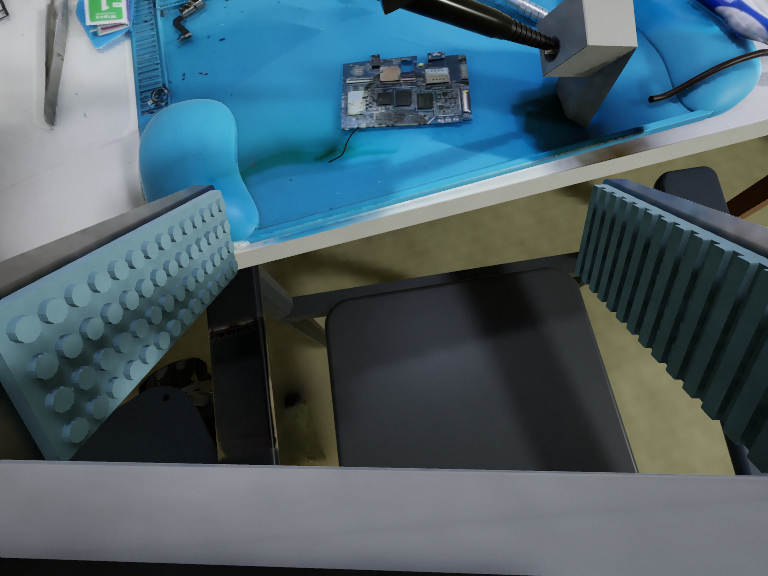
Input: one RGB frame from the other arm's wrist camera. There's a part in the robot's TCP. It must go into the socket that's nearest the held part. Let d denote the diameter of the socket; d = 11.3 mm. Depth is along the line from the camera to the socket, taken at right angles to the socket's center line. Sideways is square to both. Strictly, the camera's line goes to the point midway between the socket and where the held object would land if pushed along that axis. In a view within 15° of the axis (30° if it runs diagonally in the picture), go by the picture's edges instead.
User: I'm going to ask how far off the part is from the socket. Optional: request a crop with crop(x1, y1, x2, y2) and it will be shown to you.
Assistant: crop(500, 0, 600, 100)
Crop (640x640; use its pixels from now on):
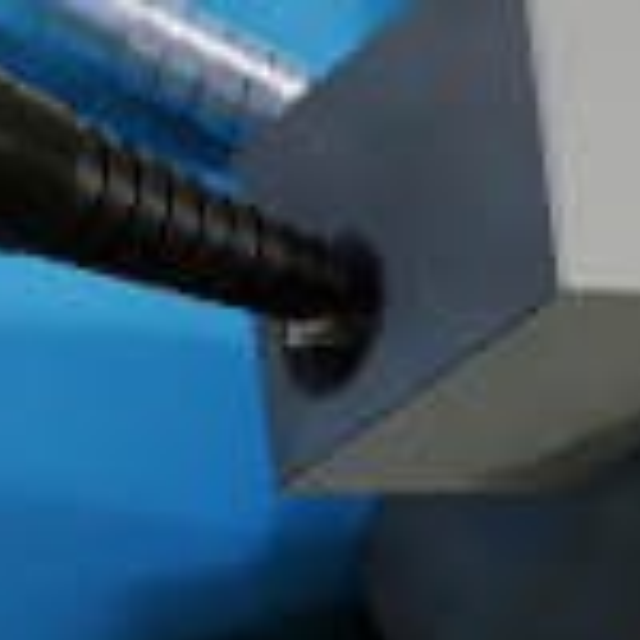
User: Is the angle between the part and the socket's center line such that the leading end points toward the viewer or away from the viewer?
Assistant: away
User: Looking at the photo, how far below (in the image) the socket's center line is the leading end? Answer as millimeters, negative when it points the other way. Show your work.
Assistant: Leading end at [321, 287], socket at [332, 317]
Gap along the axis ≈ 3.1 mm
Pushed straight in, it lands at [349, 288]
Its miss has a component of 30.4 px toward the top of the picture
Scale that way ≈ 13.47 px/mm
Offset = 30.4 / 13.47 = 2.3 mm
So: -2.3
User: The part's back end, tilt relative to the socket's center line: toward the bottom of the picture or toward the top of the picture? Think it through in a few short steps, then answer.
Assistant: Leading end at [321, 287]
30 mm back along its center line: [81, 199]
If it were straight, that would be at [36, 279]
The difference has a component of 81.4 px toward the top of the picture
At about 14.41 px/mm, that's 81.4 / 14.41 = 5.6 mm
Its back end leans asin(5.6 / 30) = 11° that way, so its leading end points toward the bottom of the picture
So: up
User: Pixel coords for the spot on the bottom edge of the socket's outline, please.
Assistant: [317, 391]
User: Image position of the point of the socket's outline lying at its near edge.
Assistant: [378, 319]
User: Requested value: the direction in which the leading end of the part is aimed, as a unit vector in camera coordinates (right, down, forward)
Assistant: [0.87, -0.06, 0.50]
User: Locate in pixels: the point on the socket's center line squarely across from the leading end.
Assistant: [304, 317]
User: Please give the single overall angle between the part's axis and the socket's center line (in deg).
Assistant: 13
